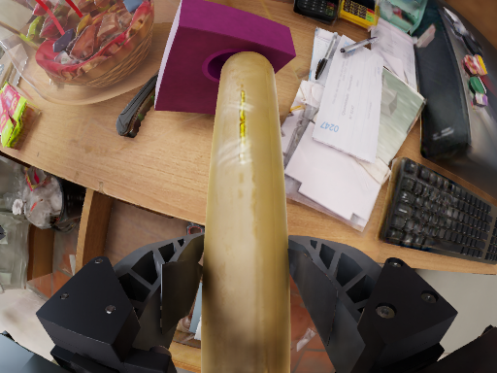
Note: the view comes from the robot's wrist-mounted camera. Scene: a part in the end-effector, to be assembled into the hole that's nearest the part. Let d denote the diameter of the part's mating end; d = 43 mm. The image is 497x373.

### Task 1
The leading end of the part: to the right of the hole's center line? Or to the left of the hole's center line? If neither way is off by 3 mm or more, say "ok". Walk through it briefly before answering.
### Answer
Leading end at (247, 71), hole at (233, 67)
Gap along the axis ≈ 9.0 mm
Pushed straight in, it lands at (246, 62)
Its miss has a component of 13.8 px to the right
Scale that way ≈ 1.17 px/mm
Offset = 13.8 / 1.17 = 11.8 mm
=> Right
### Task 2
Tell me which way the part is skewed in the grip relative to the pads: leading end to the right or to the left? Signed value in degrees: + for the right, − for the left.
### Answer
0
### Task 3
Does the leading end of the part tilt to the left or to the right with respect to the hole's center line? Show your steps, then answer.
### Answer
Leading end at (247, 71)
50 mm back along its center line: (247, 114)
If it were straight, that would be at (252, 126)
The difference has a component of 5.3 px to the left
At about 1.4 px/mm, that's 5.3 / 1.4 = 3.8 mm
Its tail end leans asin(3.8 / 50) = 4° that way, so its leading end points to the right
=> Right
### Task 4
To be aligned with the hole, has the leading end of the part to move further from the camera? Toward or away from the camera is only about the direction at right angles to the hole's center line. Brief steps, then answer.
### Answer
Leading end at (247, 71), hole at (233, 67)
Gap along the axis ≈ 9.0 mm
Pushed straight in, it lands at (246, 62)
Its miss has a component of 3.9 px nearer to the camera
Scale that way ≈ 0.66 px/mm
Offset = 3.9 / 0.66 = 5.9 mm
=> Yes
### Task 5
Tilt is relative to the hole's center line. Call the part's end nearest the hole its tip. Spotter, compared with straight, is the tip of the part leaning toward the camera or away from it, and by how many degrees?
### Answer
Away from the camera, 19°
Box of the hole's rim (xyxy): [207, 52, 259, 81]
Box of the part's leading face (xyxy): [223, 51, 271, 88]
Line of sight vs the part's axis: 37 deg
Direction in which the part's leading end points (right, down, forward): [0.00, -0.92, 0.40]
